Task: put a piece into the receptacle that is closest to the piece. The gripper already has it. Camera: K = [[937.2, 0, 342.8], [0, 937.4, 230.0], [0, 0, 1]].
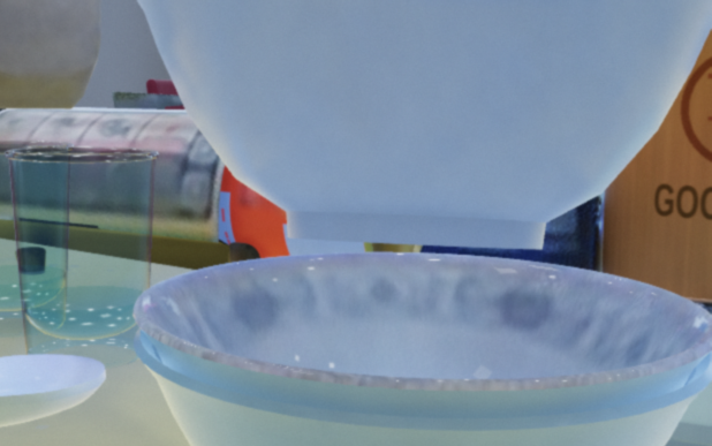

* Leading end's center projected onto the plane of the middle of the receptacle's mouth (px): [412, 303]
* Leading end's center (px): [413, 243]
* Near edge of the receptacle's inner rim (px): [418, 377]
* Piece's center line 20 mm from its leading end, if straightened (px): [416, 140]

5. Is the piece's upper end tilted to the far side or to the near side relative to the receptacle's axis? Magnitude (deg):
8° to the far side
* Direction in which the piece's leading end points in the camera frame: [-0.05, 1.00, 0.00]
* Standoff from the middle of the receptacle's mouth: 12.1 mm

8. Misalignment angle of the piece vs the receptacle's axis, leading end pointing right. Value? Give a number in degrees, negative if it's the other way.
-1
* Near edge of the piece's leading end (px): [413, 244]
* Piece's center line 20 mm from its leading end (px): [418, 141]
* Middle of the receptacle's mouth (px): [419, 298]
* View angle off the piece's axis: 89°
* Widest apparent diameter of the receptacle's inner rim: 558 px
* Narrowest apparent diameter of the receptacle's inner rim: 122 px

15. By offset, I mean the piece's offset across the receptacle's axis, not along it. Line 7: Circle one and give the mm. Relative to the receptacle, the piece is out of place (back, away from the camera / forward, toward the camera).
Forward, toward the camera, 5.7 mm

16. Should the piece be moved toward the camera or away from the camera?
away from the camera
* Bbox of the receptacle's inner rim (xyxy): [146, 253, 703, 377]
